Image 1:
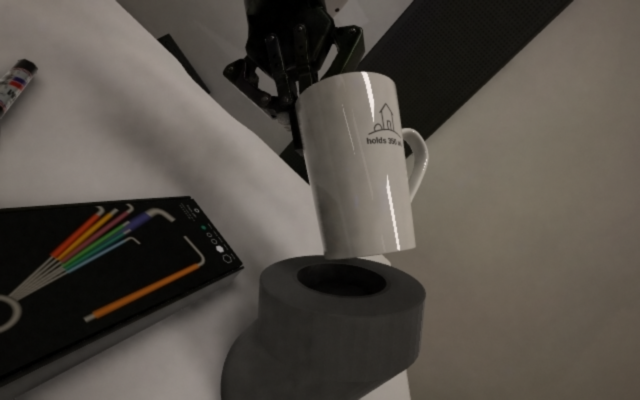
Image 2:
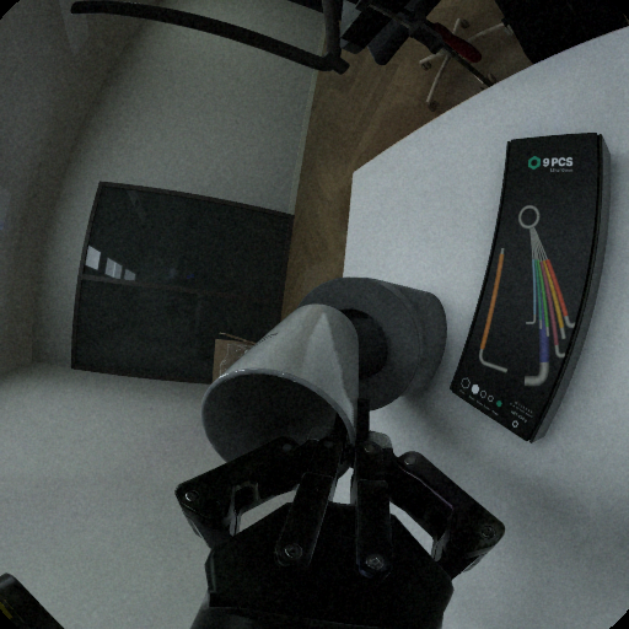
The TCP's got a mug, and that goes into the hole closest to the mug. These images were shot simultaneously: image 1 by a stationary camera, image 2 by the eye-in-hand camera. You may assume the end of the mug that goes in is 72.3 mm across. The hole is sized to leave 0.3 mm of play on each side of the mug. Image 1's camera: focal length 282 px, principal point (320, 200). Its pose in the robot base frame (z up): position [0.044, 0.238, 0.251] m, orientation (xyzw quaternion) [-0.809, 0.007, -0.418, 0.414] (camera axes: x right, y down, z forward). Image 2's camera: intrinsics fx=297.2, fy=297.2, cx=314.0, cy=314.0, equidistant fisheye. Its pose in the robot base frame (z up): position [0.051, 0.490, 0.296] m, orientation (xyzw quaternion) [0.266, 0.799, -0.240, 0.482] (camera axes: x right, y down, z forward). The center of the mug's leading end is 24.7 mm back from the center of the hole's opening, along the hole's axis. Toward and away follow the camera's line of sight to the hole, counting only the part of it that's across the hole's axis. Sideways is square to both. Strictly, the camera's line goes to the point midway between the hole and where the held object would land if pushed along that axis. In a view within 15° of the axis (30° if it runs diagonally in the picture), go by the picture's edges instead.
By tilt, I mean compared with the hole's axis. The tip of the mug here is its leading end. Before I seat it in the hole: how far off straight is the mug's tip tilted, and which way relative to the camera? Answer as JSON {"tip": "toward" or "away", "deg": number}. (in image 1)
{"tip": "toward", "deg": 11.6}
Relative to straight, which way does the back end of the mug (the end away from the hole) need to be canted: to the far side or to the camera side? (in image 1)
Camera side
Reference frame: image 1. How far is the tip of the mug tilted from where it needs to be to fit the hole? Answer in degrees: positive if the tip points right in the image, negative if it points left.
+13.2°
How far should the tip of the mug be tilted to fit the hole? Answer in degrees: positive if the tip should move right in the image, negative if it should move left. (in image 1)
-13.2°
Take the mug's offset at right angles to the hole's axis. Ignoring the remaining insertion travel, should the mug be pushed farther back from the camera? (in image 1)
Yes.
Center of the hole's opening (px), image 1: (341, 277)
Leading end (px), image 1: (369, 252)
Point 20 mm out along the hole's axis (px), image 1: (342, 253)
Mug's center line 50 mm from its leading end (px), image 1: (359, 190)
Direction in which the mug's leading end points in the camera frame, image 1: [0.14, 0.98, -0.15]
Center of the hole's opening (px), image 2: (349, 347)
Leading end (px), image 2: (318, 342)
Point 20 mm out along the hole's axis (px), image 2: (342, 352)
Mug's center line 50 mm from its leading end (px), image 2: (305, 369)
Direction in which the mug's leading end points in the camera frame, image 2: [0.19, -0.32, 0.93]
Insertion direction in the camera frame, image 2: [0.42, -0.11, 0.90]
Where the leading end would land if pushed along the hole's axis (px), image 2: (328, 337)
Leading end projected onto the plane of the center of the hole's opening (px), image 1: (366, 283)
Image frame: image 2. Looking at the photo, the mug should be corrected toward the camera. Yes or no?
Yes
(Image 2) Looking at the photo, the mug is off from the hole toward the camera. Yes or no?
No
